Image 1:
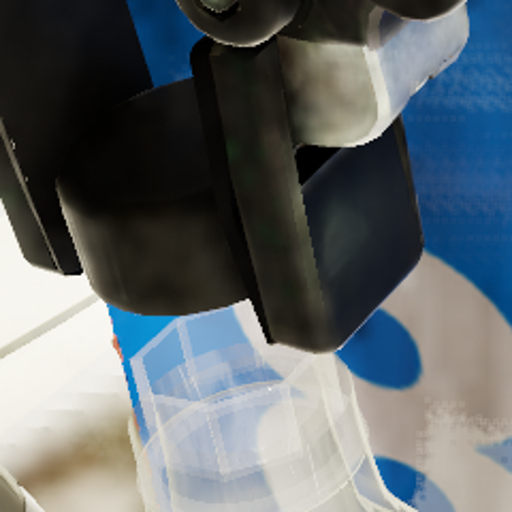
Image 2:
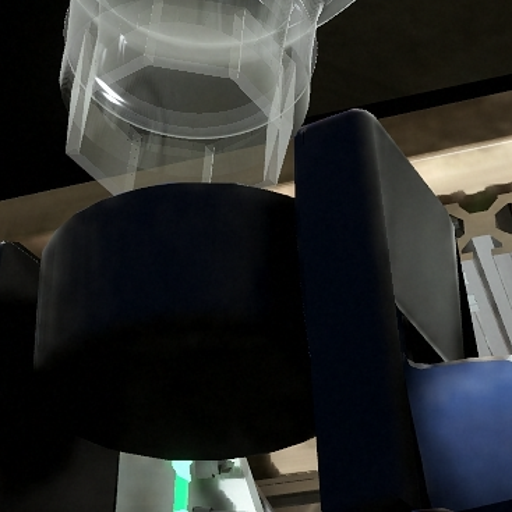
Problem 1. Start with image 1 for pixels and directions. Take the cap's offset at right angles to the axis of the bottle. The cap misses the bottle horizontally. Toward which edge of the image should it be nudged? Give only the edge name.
left
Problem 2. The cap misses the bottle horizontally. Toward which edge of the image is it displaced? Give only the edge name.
right
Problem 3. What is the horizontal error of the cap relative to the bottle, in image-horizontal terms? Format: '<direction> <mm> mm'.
right 1.5 mm
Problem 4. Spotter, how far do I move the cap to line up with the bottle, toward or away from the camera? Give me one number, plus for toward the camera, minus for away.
-3.6 mm
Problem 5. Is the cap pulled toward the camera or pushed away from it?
pulled
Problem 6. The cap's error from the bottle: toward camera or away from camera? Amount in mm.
Toward camera, 3.6 mm.
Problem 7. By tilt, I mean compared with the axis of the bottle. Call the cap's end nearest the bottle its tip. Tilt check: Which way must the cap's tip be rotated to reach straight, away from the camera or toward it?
The tip must be rotated 5° toward the camera.
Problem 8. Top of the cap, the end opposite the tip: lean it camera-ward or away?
Away
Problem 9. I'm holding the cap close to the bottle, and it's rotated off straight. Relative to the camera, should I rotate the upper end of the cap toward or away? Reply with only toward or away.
away
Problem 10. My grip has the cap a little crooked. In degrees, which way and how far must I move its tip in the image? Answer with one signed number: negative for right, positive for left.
5°
